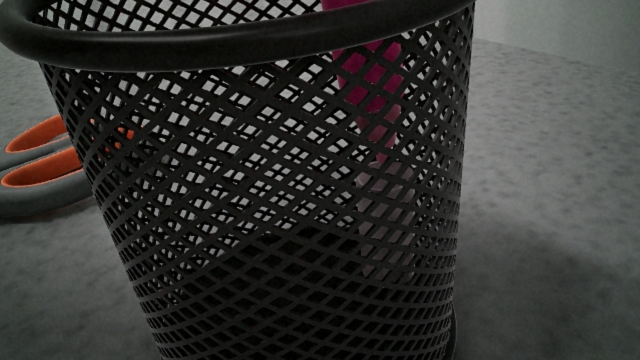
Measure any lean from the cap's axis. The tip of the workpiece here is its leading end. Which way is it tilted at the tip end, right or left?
right

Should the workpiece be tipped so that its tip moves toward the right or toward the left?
Its tip should move toward the left.

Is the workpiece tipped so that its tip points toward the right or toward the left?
Its tip points toward the right.

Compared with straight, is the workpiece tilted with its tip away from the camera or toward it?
It's tilted with its tip away from the camera.

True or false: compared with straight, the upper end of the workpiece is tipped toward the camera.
True
